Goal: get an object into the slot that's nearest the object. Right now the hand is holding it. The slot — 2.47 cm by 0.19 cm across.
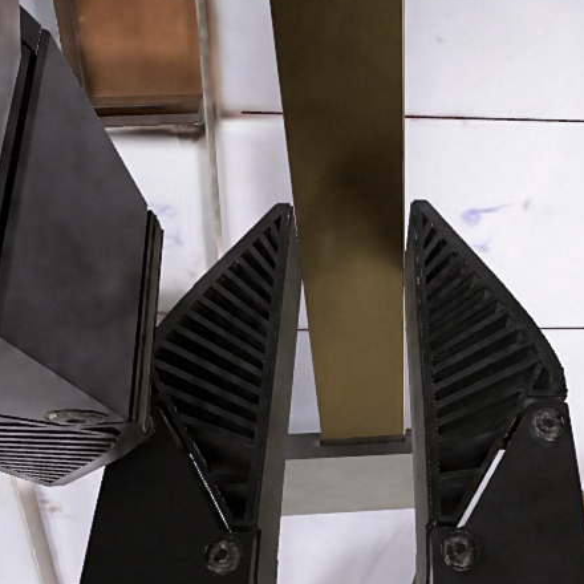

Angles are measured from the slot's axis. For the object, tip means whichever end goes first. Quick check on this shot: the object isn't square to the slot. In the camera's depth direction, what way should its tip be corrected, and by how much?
Away from the camera, 13°
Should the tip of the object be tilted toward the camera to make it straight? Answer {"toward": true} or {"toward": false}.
{"toward": false}
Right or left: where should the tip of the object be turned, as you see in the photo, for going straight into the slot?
left
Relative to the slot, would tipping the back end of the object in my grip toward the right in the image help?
Yes
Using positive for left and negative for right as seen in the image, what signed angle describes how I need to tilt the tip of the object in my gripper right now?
4°
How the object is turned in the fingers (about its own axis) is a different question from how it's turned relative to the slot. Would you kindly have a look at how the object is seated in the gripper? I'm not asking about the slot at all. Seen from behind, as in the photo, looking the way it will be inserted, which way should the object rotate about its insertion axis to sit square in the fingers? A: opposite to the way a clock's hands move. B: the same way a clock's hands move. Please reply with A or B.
B
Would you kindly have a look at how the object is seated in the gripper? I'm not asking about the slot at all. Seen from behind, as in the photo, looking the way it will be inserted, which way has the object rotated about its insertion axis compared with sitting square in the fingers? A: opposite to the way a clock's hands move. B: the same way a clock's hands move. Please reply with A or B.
A
